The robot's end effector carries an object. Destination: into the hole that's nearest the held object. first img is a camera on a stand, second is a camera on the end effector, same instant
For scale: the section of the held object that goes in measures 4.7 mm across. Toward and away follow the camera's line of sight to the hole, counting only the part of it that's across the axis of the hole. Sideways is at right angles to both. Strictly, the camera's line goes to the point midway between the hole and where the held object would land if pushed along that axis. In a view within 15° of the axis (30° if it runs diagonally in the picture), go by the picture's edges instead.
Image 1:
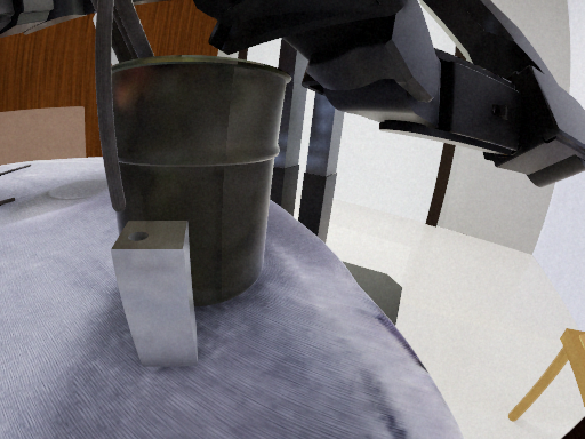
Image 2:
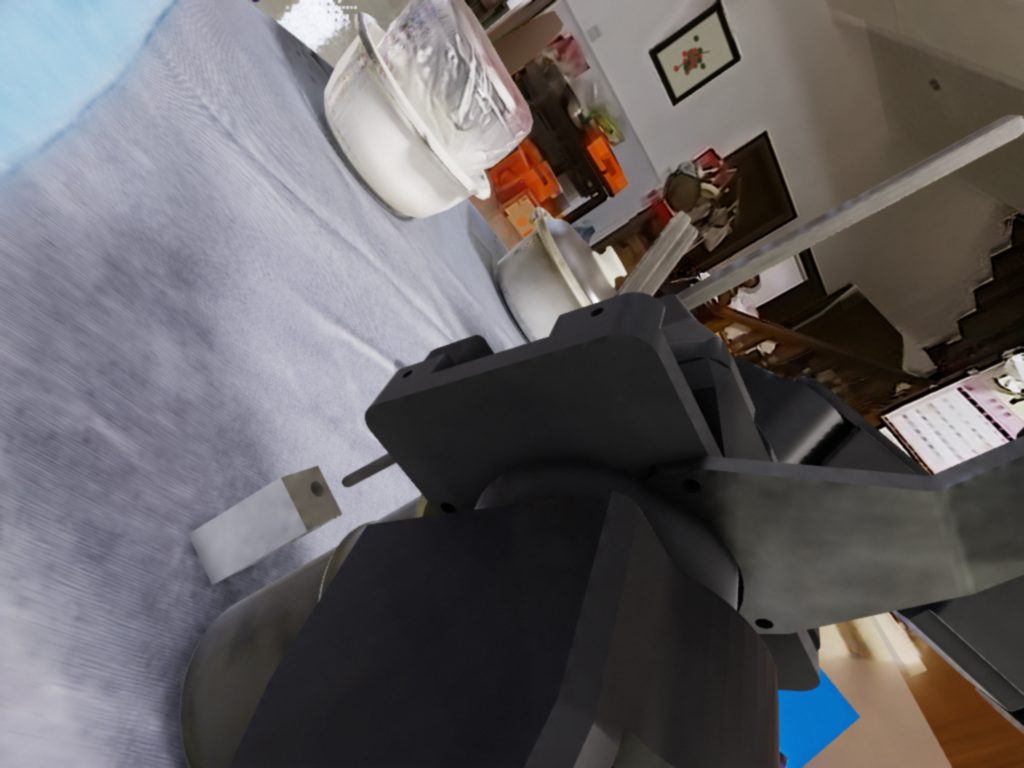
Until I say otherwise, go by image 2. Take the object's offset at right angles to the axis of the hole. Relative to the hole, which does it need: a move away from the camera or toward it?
toward

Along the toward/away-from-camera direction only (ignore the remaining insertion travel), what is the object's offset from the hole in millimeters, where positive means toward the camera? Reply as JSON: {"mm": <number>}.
{"mm": -5.6}

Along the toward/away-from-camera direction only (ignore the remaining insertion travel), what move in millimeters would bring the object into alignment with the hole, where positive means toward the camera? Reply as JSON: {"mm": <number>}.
{"mm": 5.6}

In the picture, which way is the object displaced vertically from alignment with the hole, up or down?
Down

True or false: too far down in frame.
True

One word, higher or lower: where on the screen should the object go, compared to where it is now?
higher

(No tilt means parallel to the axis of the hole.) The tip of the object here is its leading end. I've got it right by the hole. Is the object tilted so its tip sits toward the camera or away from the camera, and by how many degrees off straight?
Tip toward the camera, 7.3°

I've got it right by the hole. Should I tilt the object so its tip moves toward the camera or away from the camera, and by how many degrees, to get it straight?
Tip away from the camera, 7.3°

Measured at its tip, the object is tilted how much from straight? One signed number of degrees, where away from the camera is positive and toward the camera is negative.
-7.3°
